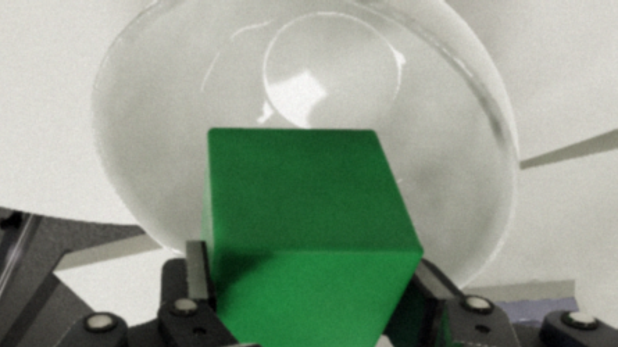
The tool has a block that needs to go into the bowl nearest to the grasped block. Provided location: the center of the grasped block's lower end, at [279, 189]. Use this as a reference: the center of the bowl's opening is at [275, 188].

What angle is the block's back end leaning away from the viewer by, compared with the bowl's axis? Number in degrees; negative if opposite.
-10

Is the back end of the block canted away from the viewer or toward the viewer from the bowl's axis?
Toward

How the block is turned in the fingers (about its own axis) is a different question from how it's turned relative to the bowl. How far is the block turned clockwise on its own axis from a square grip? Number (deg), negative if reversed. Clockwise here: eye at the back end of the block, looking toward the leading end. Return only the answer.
+1

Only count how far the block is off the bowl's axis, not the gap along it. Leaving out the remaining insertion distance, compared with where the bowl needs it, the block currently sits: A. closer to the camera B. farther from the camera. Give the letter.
A

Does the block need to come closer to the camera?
No.

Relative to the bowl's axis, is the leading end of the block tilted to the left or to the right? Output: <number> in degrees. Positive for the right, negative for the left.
-23

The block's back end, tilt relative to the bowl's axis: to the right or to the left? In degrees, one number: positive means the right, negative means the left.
+23

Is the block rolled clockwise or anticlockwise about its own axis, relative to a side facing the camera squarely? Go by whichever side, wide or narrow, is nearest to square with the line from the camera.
Clockwise
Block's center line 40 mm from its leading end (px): [296, 284]
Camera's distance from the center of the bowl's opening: 20.5 cm
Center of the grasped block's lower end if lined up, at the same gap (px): [262, 216]
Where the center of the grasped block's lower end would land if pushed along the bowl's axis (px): [292, 160]
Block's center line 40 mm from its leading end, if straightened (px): [236, 283]
